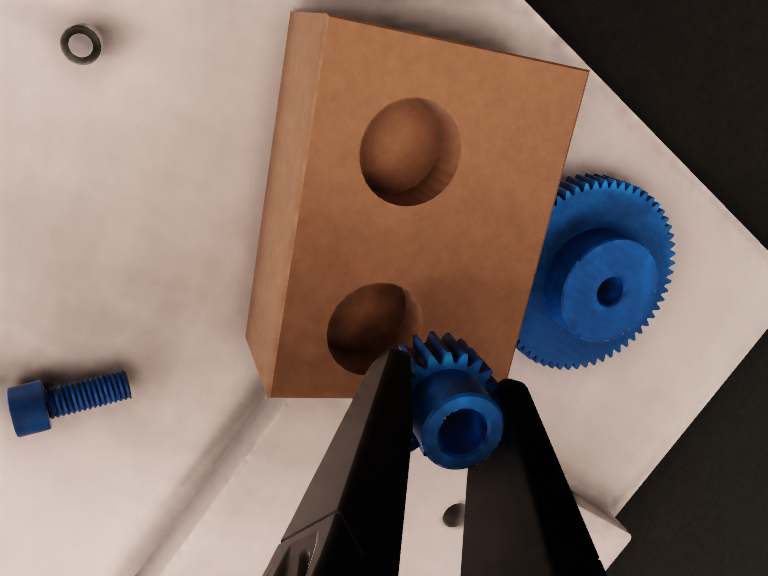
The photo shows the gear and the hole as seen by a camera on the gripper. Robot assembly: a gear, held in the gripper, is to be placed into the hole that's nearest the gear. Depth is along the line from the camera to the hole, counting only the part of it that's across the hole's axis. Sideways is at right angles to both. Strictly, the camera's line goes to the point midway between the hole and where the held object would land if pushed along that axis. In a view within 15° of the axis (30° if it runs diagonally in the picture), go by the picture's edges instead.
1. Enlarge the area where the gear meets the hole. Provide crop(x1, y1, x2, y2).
crop(290, 250, 540, 500)
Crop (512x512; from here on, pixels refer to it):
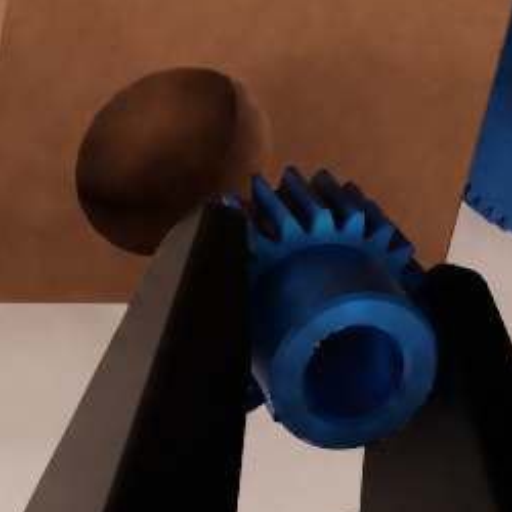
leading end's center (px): (284, 270)
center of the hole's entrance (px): (176, 164)
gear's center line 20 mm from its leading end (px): (354, 371)
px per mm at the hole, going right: 8.5
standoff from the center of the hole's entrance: 32 mm
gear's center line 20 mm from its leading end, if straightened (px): (372, 378)
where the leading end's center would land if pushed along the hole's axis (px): (182, 143)
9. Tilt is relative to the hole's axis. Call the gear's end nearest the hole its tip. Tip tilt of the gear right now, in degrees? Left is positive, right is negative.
-2°
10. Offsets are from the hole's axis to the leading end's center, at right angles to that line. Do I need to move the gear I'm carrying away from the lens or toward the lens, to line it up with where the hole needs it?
I need to move it away from the lens.
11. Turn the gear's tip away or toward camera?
toward
